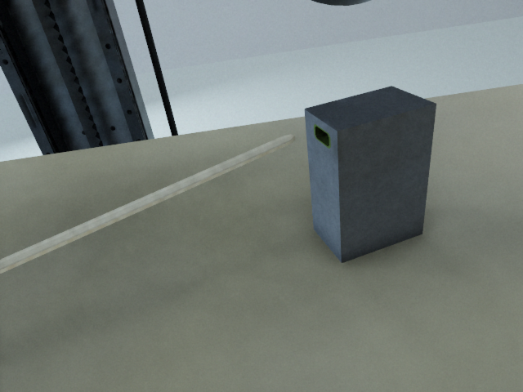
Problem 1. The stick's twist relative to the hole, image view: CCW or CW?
CCW
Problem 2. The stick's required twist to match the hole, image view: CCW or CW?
CW
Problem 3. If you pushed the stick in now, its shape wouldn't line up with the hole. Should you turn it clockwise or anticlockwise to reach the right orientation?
Turn it clockwise.
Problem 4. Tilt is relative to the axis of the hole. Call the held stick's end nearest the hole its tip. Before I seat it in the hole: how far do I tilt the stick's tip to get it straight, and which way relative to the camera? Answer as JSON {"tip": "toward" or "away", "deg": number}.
{"tip": "toward", "deg": 5}
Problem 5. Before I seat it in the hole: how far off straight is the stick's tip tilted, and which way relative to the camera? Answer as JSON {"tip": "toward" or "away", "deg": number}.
{"tip": "away", "deg": 5}
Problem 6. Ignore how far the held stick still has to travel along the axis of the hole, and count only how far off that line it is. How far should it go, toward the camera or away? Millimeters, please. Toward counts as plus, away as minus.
-2 mm
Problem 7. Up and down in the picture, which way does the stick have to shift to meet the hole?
Down
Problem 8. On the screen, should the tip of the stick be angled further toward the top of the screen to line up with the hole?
No
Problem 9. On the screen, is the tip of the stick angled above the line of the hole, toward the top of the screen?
Yes
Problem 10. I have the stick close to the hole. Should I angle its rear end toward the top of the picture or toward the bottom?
Top
